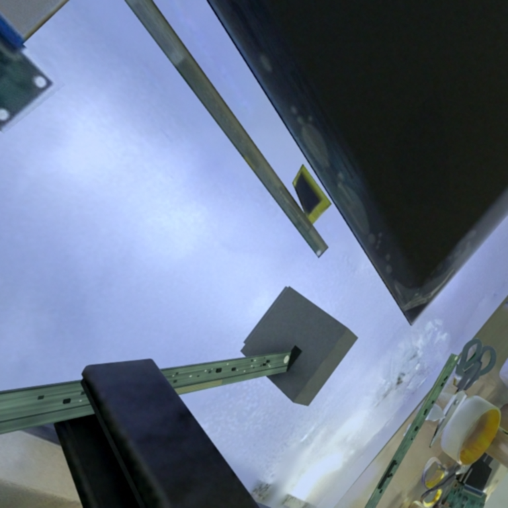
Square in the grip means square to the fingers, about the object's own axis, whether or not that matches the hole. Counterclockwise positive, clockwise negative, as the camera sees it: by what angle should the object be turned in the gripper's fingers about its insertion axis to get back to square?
-23°
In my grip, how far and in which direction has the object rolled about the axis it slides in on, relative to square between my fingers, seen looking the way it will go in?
23° counterclockwise
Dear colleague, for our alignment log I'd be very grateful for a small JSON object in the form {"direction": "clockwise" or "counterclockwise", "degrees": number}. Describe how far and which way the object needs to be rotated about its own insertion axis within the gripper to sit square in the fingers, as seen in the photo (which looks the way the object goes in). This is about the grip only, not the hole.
{"direction": "clockwise", "degrees": 23}
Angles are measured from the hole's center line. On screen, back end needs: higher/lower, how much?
Higher, 17°
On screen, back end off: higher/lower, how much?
Lower, 17°
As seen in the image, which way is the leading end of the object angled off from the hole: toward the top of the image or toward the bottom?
top
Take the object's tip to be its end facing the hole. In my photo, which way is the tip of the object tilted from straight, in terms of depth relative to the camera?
Toward the camera
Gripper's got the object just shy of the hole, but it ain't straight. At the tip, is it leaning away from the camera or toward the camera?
Toward
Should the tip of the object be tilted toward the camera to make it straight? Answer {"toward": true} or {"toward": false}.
{"toward": false}
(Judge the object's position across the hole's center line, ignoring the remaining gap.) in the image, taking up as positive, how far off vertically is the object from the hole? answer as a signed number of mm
-1 mm
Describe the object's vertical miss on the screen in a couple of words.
Too far down
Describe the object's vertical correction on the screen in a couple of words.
Move it up
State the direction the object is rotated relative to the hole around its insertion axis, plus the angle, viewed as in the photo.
counterclockwise, 16°
